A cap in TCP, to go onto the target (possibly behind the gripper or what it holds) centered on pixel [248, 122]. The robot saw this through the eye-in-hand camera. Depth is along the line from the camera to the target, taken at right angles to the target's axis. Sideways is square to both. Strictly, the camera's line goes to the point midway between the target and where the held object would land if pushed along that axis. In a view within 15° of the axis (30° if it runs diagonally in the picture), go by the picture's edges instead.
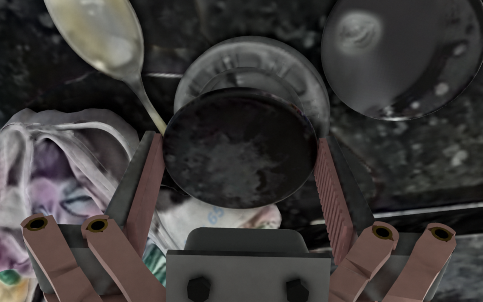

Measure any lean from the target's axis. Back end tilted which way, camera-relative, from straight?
Away from the camera.

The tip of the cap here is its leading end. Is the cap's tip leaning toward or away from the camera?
It's leaning toward the camera.

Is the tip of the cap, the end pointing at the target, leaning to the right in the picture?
No

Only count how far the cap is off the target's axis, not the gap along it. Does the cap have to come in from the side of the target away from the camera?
Yes
